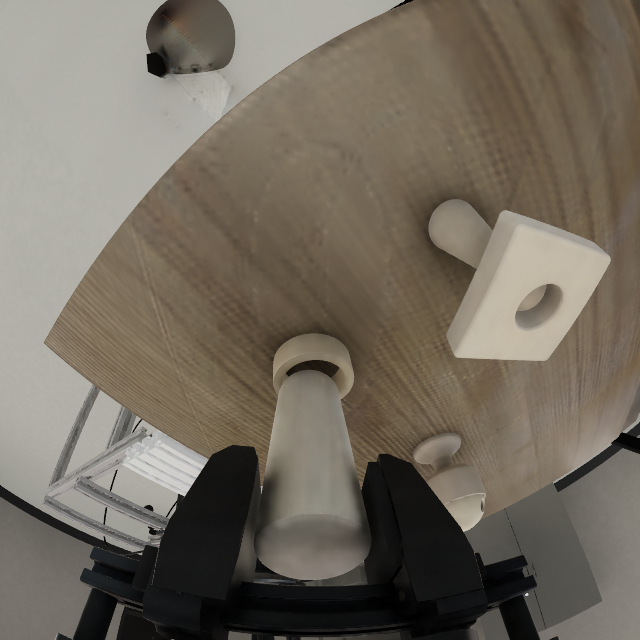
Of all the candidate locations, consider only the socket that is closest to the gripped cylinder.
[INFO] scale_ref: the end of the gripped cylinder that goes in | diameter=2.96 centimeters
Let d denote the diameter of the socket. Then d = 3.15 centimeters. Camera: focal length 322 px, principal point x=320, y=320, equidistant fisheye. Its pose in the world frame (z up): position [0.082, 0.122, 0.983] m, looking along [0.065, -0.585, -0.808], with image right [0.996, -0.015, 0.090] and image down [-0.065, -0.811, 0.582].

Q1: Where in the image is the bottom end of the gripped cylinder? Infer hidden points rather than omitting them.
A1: x=308, y=397

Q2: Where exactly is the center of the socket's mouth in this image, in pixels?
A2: x=314, y=384

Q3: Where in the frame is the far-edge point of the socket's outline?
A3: x=315, y=404

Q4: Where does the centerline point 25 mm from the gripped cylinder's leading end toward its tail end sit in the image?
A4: x=310, y=423

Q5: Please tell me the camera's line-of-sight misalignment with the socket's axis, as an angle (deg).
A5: 47

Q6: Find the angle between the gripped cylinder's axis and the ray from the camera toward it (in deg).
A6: 26

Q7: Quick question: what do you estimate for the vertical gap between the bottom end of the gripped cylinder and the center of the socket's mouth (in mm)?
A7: 8.6

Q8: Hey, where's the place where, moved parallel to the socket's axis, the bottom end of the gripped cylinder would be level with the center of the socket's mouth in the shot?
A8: x=307, y=384

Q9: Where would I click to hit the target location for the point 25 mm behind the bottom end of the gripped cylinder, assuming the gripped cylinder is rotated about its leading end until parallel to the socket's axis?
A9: x=312, y=440

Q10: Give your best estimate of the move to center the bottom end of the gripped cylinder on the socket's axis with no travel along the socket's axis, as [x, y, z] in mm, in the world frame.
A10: [3.2, 0.1, 0.0]

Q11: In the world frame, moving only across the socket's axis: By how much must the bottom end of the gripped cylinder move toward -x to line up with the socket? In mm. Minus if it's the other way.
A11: -3.2

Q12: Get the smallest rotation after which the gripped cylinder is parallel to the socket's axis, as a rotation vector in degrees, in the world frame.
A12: [24, 1, 0]

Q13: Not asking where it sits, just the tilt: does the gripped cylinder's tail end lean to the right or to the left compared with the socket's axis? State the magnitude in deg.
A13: 0°

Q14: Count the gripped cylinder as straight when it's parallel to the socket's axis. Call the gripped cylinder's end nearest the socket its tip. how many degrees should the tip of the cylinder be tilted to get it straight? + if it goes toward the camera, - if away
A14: +24°

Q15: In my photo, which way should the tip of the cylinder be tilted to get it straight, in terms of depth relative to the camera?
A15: Toward the camera

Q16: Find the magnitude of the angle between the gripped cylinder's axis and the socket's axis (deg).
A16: 24
